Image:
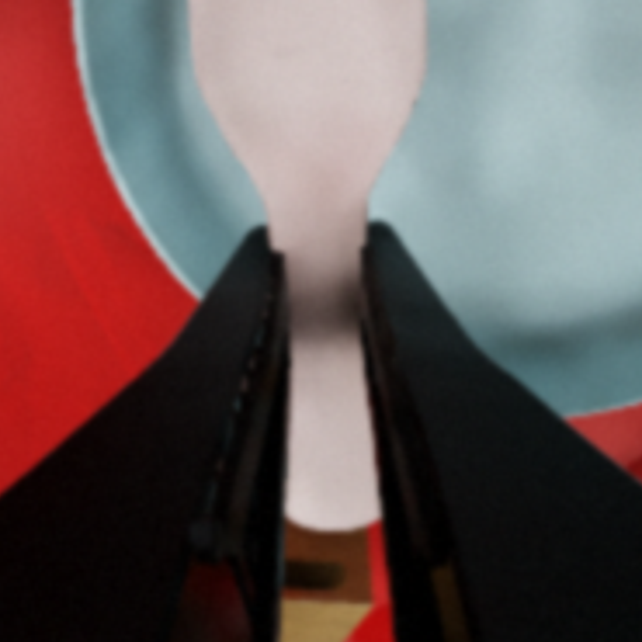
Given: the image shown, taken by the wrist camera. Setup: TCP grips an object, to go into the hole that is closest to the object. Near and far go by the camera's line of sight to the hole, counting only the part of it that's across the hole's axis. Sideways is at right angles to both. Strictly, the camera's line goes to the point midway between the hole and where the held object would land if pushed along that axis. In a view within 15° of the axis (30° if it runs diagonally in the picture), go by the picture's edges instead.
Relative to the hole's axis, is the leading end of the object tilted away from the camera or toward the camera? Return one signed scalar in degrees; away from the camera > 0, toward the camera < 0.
11
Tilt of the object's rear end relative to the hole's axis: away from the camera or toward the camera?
Toward
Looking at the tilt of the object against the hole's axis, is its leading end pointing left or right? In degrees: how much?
Right, 11°
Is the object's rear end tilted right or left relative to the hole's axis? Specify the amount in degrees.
Left, 11°
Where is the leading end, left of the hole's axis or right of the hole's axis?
Right
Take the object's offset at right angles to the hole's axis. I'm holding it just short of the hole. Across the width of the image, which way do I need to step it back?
To the left.
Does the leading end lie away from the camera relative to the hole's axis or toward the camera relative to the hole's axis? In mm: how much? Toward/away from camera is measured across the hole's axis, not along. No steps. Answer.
Away, 5.3 mm
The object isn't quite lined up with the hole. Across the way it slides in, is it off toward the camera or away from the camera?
away
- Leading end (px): [337, 525]
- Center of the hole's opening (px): [295, 574]
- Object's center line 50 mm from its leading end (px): [330, 419]
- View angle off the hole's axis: 26°
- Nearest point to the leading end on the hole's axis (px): [314, 536]
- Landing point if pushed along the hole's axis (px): [315, 564]
